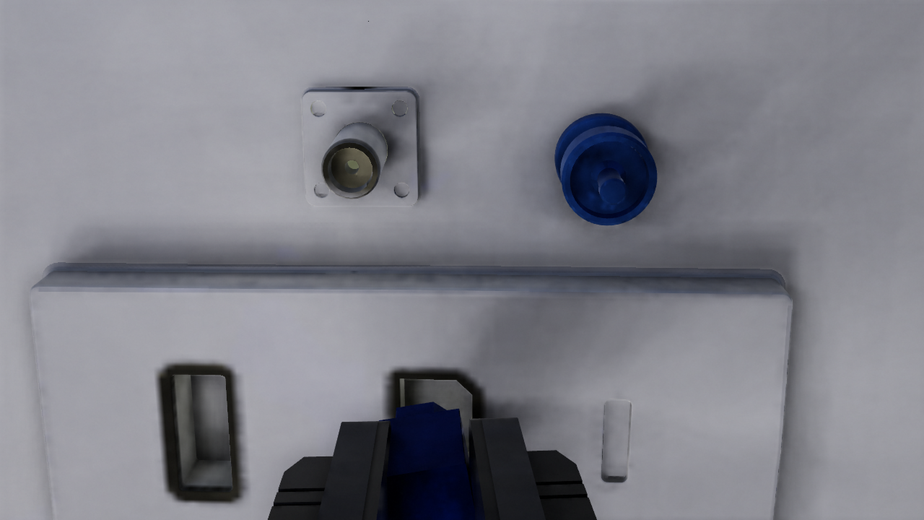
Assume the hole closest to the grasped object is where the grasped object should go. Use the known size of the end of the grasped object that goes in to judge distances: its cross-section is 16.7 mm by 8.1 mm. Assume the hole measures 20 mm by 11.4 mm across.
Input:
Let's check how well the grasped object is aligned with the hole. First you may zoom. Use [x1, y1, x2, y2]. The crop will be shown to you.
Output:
[280, 280, 520, 520]
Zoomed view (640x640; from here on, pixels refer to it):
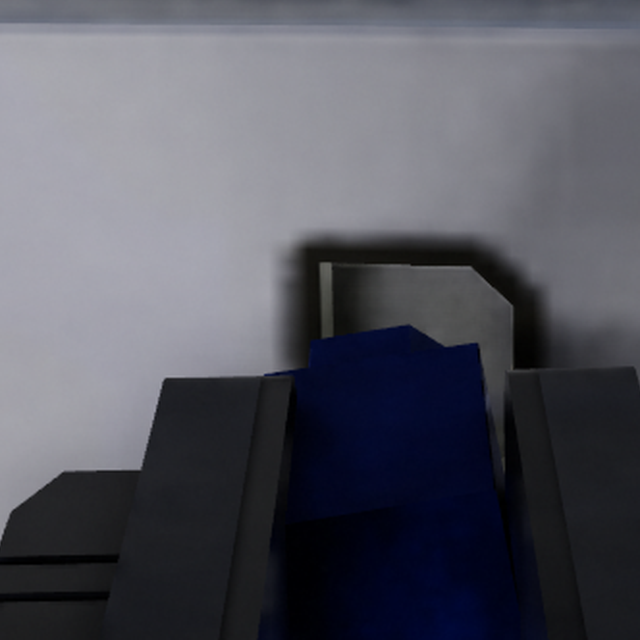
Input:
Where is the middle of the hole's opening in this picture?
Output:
(417, 422)
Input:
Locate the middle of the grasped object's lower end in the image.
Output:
(401, 458)
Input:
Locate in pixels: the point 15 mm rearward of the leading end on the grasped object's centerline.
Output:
(407, 588)
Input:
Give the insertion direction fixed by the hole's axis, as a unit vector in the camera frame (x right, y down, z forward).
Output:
[0.02, -0.29, 0.96]
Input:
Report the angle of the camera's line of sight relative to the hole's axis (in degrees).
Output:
26 deg
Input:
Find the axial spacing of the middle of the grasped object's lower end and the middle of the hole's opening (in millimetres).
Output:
4 mm
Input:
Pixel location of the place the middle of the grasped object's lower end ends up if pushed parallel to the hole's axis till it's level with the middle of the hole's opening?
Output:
(404, 429)
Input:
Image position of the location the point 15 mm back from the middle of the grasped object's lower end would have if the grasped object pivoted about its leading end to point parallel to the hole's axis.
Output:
(387, 586)
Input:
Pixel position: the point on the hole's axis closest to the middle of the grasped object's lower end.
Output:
(414, 450)
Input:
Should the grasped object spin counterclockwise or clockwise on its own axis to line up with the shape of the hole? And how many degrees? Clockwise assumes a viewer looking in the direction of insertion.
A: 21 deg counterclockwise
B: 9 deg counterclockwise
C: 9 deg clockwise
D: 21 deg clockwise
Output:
C
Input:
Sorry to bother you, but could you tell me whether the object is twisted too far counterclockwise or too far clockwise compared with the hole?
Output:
Counterclockwise
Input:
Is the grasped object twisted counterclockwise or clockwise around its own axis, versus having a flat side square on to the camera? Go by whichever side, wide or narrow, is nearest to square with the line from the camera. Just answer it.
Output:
Counterclockwise
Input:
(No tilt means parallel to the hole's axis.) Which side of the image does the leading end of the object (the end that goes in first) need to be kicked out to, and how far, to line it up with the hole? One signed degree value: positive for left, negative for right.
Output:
-4°
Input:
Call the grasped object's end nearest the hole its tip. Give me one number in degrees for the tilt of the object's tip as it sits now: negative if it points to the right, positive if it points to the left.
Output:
+4°
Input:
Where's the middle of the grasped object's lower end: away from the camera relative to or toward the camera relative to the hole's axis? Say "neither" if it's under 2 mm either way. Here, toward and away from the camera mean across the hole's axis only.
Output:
neither
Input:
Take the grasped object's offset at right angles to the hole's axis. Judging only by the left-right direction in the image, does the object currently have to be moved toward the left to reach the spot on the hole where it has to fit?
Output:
No
